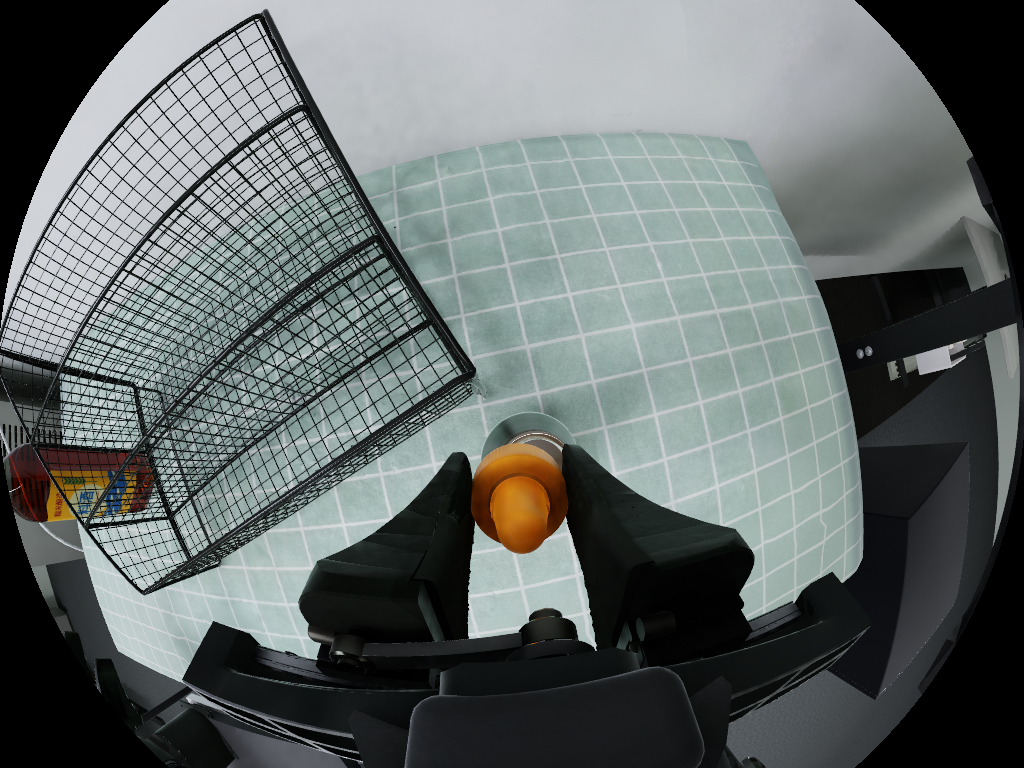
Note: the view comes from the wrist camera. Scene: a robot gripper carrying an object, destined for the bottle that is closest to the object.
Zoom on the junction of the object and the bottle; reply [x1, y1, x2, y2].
[430, 390, 610, 570]
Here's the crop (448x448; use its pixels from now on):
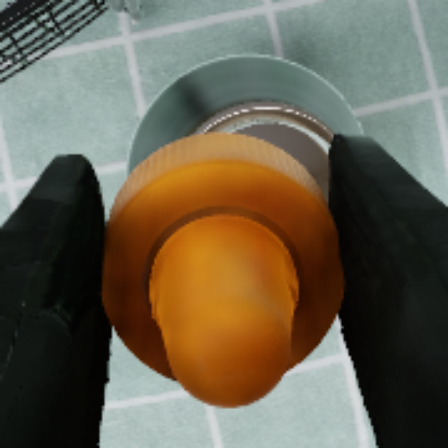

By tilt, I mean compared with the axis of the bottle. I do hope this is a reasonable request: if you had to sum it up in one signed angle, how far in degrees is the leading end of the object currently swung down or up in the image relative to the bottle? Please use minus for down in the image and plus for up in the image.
+8°

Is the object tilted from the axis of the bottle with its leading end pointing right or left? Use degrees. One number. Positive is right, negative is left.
0

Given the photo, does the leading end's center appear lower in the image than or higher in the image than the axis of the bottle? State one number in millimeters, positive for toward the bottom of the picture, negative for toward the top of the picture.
4.2

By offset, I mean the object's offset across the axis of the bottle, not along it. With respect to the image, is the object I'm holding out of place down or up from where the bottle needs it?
down
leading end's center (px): (219, 242)
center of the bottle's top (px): (265, 197)
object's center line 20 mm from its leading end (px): (223, 287)
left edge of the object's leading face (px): (106, 241)
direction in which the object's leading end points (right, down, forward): [-0.01, 0.02, 1.00]

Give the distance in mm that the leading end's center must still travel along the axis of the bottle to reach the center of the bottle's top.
Can't tell exactly from nearly end-on: probably 18 to 33 mm. A side view would settle it.
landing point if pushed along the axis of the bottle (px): (217, 222)
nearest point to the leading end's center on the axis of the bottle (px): (277, 212)
